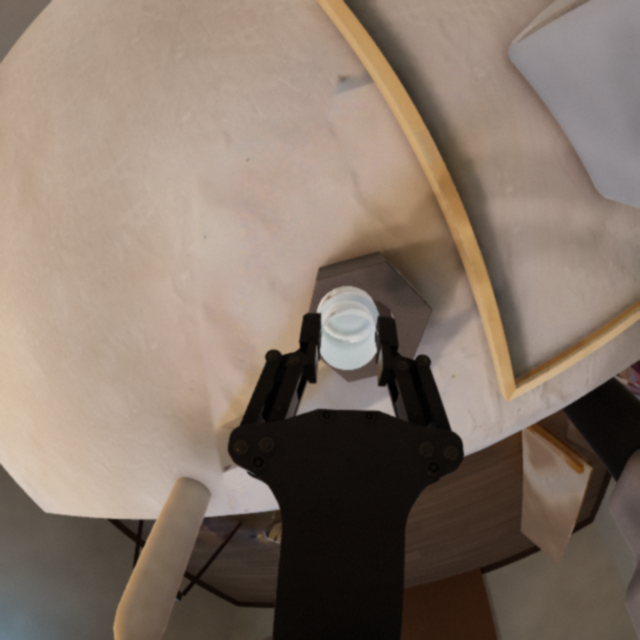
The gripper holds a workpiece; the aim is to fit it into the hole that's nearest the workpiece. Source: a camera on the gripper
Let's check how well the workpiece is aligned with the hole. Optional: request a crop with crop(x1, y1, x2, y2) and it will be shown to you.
crop(300, 240, 490, 430)
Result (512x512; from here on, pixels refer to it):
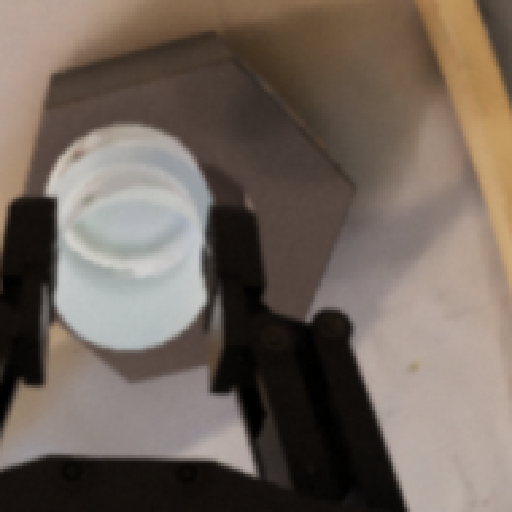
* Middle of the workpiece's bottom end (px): (125, 201)
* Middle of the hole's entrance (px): (179, 234)
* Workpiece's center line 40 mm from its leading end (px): (128, 269)
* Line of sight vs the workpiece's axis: 19°
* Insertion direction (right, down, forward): [0.05, -0.38, 0.92]
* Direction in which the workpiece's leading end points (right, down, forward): [0.06, -0.33, 0.94]
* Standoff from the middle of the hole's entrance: 29.7 mm
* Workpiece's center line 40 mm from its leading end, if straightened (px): (130, 279)
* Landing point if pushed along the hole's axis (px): (122, 160)
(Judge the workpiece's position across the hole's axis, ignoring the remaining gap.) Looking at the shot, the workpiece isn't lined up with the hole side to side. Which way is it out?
Left
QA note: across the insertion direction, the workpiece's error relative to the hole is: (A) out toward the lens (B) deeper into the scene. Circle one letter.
A
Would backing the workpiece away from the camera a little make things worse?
No
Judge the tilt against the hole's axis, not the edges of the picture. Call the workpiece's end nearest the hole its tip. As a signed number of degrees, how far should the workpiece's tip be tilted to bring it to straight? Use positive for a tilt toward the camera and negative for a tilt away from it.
+3°
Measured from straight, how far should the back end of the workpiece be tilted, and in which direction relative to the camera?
3°, away from the camera
